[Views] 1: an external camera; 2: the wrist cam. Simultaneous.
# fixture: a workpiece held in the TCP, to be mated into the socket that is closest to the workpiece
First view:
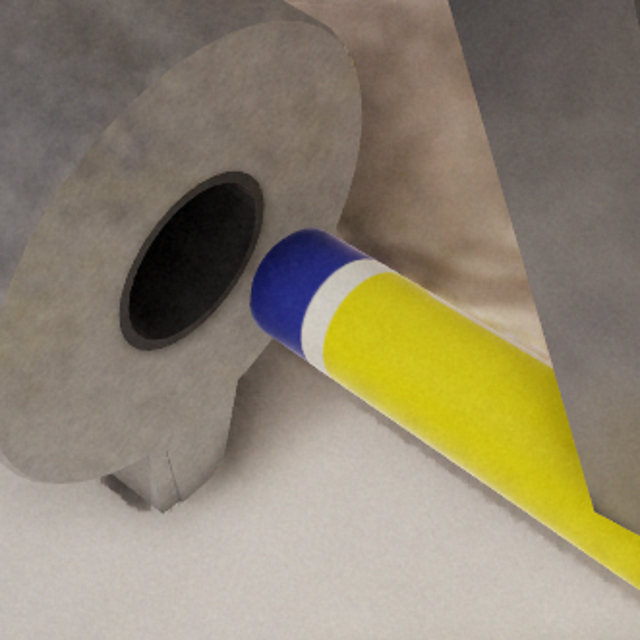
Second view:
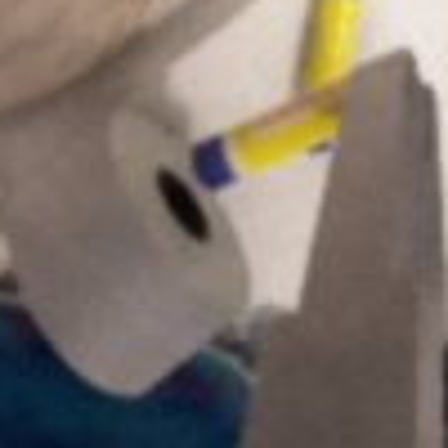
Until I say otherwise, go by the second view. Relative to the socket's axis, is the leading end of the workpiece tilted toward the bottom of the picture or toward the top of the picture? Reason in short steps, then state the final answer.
Leading end at (197, 170)
30 mm back along its center line: (326, 111)
If it were straight, that would be at (313, 80)
The difference has a component of 32.6 px toward the bottom of the picture
At about 4.96 px/mm, that's 32.6 / 4.96 = 6.6 mm
Its tail end leans asin(6.6 / 30) = 13° that way, so its leading end points toward the top of the picture
Answer: up
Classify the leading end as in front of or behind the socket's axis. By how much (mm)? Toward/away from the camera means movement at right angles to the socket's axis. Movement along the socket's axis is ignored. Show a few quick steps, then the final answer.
The second view: leading end at (197, 170), socket at (183, 204)
The first view: leading end at (281, 272), socket at (194, 262)
Let g be the gap along the axis, d the offset away from the second view's camera, and s the offset downward in the second view
s ≈ -3.6 mm
In the second view it looks 5.8 mm out along the axis: 0.95 g + 0.31 d = 5.8
In the first view it looks -3.6 mm across the axis (down is positive): 0.8 d + 0.6 s = -3.6
Solving: g = 6.7 mm, d = -1.8 mm
Answer: in front, 1.8 mm
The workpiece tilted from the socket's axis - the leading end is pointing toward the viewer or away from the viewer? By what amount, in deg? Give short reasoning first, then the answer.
If it were straight, the workpiece would be seen about 74° from end-on
It's seen about 64° from end-on
Its tail end leans 74 - 64 = 10° toward the viewer, so its leading end points away from the viewer
Answer: away, 10°
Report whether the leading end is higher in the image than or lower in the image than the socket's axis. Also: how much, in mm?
higher, 3.6 mm
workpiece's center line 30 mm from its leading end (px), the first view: (537, 435)
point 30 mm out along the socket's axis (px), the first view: (468, 450)
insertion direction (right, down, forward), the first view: [-0.77, -0.50, 0.39]
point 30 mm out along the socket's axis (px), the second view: (299, 113)
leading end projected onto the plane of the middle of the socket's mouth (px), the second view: (171, 191)
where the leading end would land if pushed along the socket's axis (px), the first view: (225, 235)
